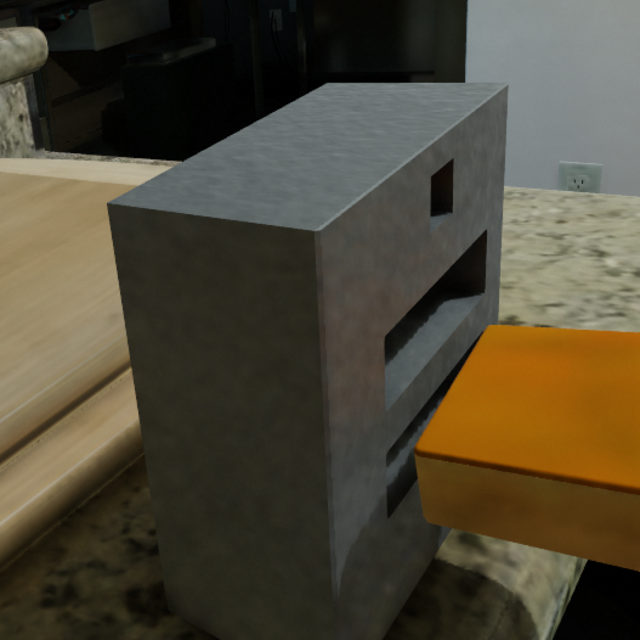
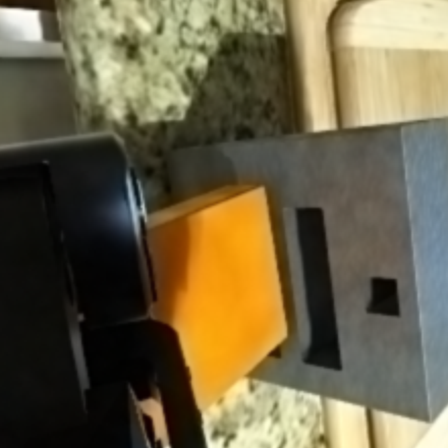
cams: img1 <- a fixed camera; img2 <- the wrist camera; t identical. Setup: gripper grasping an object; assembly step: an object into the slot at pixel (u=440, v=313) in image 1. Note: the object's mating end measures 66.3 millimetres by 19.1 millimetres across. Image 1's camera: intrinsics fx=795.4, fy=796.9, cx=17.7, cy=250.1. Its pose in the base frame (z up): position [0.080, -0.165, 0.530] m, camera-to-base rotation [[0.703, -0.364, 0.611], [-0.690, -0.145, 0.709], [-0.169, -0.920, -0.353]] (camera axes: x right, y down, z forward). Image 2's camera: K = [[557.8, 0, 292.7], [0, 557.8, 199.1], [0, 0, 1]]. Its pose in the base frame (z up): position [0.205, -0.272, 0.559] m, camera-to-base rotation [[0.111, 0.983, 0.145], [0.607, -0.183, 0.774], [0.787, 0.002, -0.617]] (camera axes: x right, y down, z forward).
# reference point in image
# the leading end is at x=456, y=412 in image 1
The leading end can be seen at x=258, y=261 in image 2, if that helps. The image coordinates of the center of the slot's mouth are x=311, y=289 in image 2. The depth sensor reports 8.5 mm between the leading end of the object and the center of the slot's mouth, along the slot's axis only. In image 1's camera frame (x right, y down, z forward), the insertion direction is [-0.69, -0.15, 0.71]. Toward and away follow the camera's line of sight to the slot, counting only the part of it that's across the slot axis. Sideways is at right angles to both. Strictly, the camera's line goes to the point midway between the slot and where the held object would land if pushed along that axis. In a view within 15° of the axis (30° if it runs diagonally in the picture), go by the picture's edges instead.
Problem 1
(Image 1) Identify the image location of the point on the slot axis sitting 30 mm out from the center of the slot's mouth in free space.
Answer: x=580, y=339
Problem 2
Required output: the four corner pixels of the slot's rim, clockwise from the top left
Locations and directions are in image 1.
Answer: x=487, y=228, x=485, y=294, x=385, y=413, x=384, y=337
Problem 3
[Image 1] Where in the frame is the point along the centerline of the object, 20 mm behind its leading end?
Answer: x=551, y=425
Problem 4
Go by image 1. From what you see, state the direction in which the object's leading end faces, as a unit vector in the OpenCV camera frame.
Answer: [-0.71, 0.00, 0.70]
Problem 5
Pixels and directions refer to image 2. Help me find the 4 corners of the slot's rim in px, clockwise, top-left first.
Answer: x=282, y=208, x=322, y=207, x=342, y=371, x=302, y=363
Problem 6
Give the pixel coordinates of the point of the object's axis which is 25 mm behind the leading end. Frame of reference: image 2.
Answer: x=222, y=284
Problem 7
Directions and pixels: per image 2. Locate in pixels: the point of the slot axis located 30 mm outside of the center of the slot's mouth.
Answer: x=264, y=314
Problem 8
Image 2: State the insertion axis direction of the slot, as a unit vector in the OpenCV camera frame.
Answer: [0.61, -0.18, 0.77]
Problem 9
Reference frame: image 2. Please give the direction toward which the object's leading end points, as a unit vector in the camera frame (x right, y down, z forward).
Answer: [0.49, -0.25, 0.83]
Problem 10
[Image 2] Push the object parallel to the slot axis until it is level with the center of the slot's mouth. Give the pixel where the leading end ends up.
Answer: x=271, y=255
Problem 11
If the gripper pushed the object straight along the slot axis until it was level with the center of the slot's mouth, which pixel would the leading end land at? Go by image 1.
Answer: x=420, y=403
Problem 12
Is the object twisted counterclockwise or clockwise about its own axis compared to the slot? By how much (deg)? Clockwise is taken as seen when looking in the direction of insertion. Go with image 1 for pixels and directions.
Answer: 2° clockwise
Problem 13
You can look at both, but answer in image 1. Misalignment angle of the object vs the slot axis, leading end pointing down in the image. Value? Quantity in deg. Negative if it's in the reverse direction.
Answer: +9
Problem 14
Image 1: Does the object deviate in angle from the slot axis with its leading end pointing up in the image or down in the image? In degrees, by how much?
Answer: 9° down
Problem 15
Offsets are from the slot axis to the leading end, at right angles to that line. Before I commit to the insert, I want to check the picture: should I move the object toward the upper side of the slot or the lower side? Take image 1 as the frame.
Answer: Move it toward the upper side in the picture.
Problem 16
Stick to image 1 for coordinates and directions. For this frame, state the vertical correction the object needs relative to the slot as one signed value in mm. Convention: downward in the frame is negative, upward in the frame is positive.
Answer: +23.6 mm
